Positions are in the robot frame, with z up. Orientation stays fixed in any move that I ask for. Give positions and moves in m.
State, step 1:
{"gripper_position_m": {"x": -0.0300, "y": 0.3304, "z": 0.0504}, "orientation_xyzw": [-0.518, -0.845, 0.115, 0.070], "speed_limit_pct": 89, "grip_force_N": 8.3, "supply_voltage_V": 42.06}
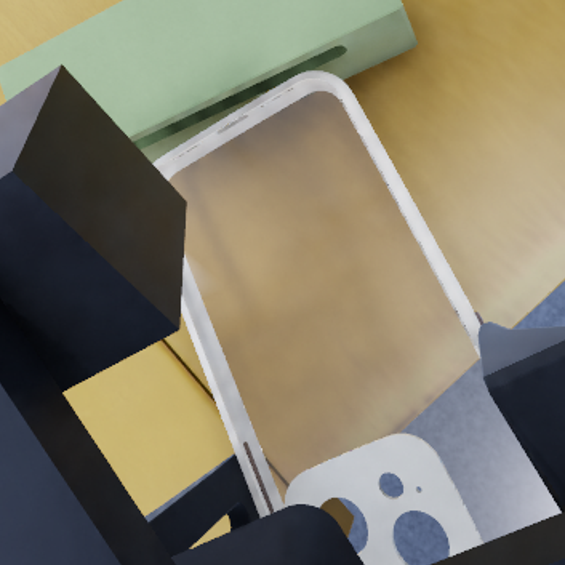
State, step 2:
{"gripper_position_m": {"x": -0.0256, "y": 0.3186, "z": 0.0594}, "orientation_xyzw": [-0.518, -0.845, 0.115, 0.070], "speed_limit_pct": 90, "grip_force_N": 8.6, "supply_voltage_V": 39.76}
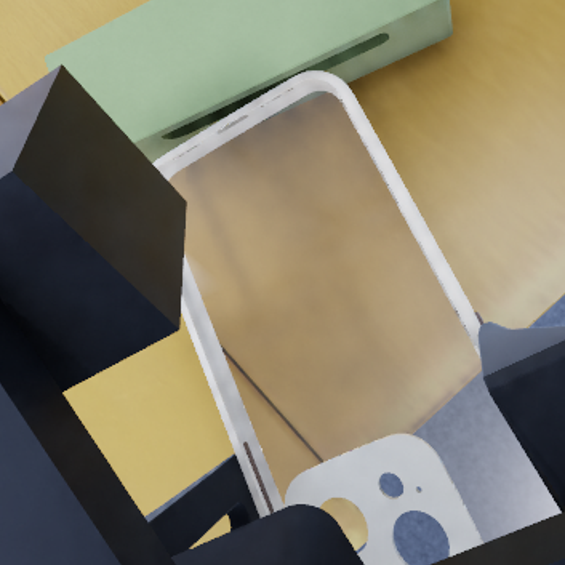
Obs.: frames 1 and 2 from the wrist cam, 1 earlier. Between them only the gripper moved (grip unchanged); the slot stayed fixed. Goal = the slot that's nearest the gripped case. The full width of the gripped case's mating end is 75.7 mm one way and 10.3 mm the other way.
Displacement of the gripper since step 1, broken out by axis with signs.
{"x": 0.0044, "y": -0.0118, "z": 0.0090}

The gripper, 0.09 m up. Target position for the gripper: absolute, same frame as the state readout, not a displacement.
{"x": -0.0256, "y": 0.3186, "z": 0.1494}
